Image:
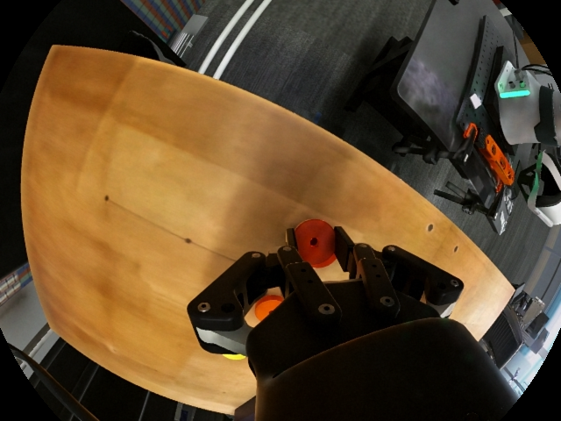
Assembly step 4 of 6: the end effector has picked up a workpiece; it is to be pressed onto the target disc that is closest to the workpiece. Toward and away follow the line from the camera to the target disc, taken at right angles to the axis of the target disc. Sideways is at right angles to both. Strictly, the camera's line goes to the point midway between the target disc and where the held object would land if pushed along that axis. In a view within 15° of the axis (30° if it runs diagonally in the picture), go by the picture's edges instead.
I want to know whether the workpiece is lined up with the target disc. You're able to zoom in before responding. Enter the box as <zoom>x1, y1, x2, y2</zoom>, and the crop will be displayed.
<zoom>240, 200, 360, 320</zoom>
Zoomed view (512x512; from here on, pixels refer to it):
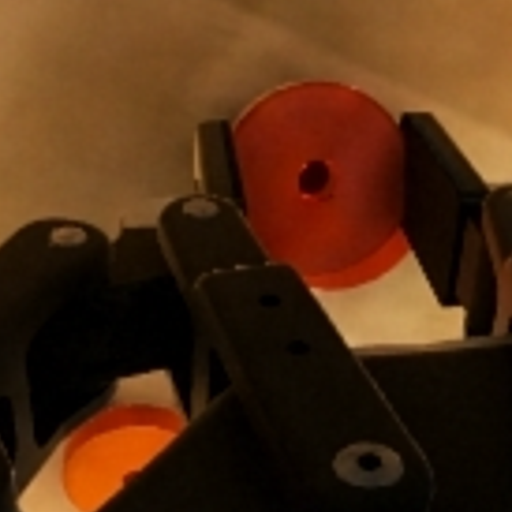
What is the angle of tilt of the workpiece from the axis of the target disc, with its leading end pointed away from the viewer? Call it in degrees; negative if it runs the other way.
19
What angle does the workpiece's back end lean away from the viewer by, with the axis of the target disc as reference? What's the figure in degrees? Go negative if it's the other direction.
-19
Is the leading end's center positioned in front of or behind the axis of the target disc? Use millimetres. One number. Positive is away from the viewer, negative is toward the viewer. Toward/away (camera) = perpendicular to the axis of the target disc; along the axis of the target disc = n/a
-18.7
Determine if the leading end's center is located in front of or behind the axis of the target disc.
In front
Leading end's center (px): x=310, y=175
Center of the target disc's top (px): x=346, y=219
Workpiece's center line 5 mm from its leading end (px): x=314, y=177
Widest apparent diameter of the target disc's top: 173 px
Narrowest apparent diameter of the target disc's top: 144 px
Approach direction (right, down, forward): [-0.08, -0.29, 0.95]
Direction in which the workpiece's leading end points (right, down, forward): [-0.02, 0.03, 1.00]
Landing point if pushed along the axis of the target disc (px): x=301, y=156
